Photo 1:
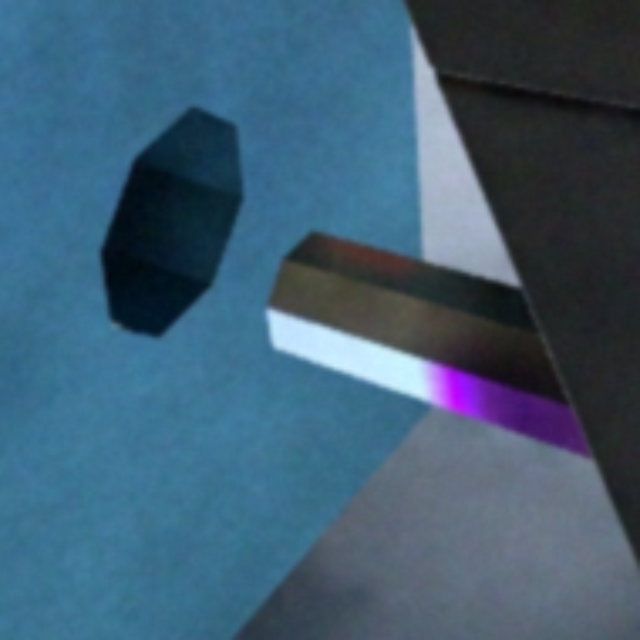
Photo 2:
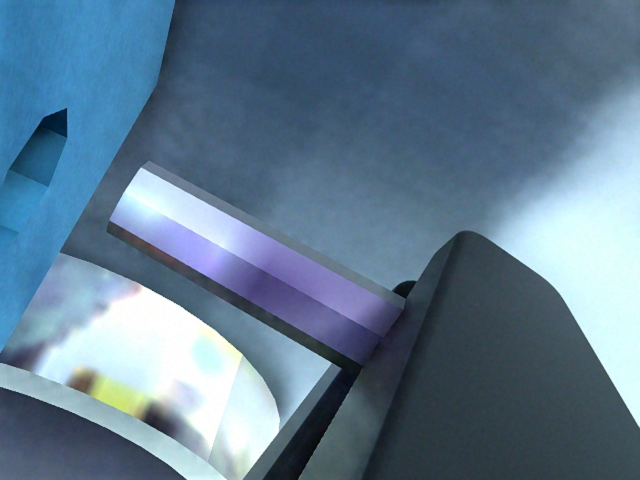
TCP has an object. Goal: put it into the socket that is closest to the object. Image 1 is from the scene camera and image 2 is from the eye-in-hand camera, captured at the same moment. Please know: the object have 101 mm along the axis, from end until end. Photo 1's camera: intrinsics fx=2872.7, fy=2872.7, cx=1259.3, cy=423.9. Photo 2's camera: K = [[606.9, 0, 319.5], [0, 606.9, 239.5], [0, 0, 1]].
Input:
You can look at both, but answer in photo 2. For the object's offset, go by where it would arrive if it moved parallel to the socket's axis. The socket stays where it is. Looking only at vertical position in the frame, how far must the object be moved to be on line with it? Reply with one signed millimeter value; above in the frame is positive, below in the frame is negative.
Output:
-1.8 mm
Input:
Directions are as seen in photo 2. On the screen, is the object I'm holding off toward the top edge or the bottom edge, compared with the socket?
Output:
top
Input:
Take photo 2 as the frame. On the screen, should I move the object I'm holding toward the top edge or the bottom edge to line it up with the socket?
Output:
bottom
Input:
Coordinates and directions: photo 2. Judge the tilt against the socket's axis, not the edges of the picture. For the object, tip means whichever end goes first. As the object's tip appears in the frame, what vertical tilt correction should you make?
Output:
Tip tilted down
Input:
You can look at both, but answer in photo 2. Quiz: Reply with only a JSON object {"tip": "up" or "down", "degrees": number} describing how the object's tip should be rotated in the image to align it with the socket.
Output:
{"tip": "down", "degrees": 4.9}
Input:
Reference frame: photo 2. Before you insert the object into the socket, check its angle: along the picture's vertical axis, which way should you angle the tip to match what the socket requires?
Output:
Down
